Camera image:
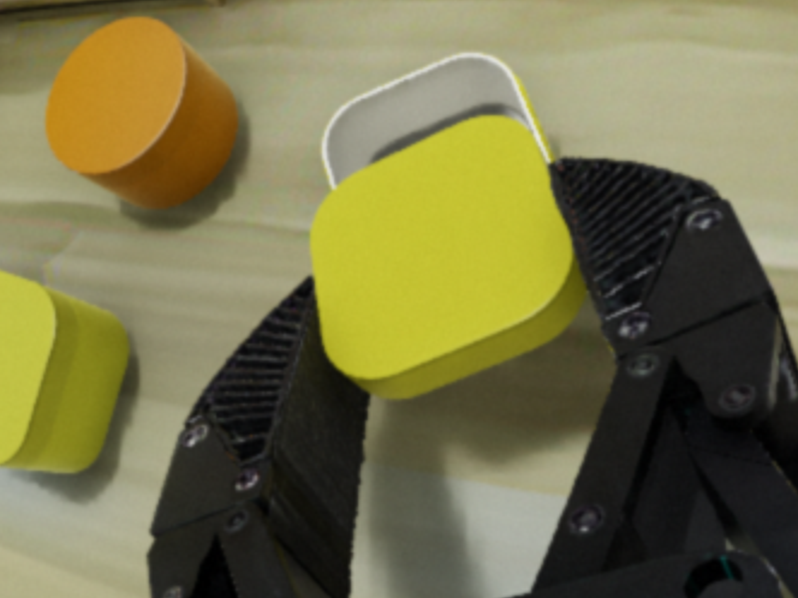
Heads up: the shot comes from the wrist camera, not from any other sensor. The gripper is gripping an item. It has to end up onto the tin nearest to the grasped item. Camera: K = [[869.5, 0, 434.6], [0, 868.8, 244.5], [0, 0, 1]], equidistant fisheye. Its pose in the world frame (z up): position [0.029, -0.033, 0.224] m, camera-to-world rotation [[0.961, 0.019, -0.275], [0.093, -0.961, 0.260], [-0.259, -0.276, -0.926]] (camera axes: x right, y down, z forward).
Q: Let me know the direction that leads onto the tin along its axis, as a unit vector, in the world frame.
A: [0.00, 0.00, -1.00]
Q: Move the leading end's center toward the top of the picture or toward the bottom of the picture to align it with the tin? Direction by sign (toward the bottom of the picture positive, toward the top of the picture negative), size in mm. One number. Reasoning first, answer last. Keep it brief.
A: Leading end at (450, 264), tin at (433, 162)
Gap along the axis ≈ 15.1 mm
Pushed straight on, it lands at (466, 280)
Its miss has a component of 120.8 px toward the bottom of the picture
Scale that way ≈ 4.0 px/mm
Offset = 120.8 / 4.0 = 30.2 mm
Final answer: -30.2
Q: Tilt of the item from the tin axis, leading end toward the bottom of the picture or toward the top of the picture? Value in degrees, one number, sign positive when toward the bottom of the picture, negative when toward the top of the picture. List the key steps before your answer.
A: Leading end at (450, 264)
10 mm back along its center line: (431, 240)
If it were straight, that would be at (438, 251)
The difference has a component of 12.7 px toward the top of the picture
At about 4.67 px/mm, that's 12.7 / 4.67 = 2.7 mm
Its rear end leans asin(2.7 / 10) = 16° that way, so its leading end points toward the bottom of the picture
Final answer: 16
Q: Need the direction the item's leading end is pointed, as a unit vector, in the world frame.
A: [0.20, -0.25, -0.95]
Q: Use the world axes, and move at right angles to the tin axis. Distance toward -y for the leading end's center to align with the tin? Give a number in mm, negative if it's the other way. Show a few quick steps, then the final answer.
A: Move to the right ≈ -7.9 mm, along [1.00, 0.10, 0.00]
Move toward the bottom of the picture ≈ -30.2 mm, along [0.10, -1.00, 0.00]
y: -7.9 × 0.1 + -30.2 × -1.0 = 29.4 mm
Final answer: -29.4
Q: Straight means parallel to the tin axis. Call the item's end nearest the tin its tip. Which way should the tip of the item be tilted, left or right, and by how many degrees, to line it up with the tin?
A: Left, 10 degrees
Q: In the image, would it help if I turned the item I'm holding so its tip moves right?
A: No
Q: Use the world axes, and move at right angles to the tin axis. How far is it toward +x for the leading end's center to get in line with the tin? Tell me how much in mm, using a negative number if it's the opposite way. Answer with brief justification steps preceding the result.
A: Move to the right ≈ -7.9 mm, along [1.00, 0.10, 0.00]
Move toward the bottom of the picture ≈ -30.2 mm, along [0.10, -1.00, 0.00]
x: -7.9 × 1.0 + -30.2 × 0.1 = -10.9 mm
Final answer: -10.9
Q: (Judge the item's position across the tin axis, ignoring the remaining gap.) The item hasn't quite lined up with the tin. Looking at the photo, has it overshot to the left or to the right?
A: It has overshot to the right.
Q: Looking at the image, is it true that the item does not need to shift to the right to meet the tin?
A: Yes
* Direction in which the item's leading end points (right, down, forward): [0.42, 0.51, 0.75]
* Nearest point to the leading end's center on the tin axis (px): (416, 139)
